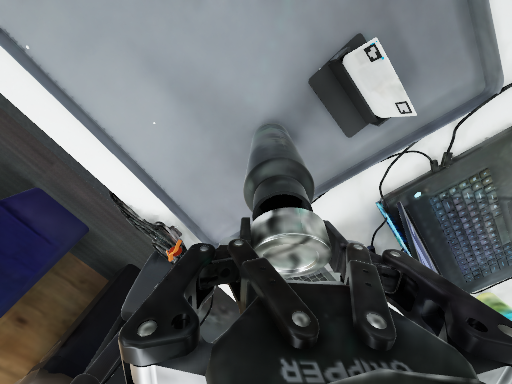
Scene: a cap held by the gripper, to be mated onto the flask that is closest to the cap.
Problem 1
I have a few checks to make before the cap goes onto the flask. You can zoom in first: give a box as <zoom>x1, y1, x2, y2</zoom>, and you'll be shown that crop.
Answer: <zoom>230, 170, 340, 280</zoom>
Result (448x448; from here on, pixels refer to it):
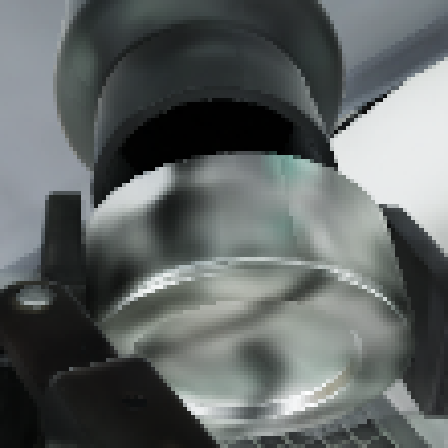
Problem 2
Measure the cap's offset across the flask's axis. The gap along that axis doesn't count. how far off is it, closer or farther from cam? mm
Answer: farther, 4.6 mm
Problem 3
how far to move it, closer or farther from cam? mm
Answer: closer, 4.6 mm
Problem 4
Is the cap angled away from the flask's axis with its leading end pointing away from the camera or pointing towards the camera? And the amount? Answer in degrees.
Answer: towards, 16°
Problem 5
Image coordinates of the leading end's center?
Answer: (229,253)
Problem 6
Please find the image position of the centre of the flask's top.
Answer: (214,196)
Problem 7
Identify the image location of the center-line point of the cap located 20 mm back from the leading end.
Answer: (242,351)
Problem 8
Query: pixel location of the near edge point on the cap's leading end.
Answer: (211,151)
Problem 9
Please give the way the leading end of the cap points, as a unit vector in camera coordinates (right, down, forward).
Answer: [0.00, -0.68, 0.73]
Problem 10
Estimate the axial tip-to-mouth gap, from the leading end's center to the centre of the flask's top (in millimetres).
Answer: 12.6 mm
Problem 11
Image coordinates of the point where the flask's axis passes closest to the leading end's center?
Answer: (221,235)
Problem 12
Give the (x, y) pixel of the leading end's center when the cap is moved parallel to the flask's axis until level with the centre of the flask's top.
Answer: (223,214)
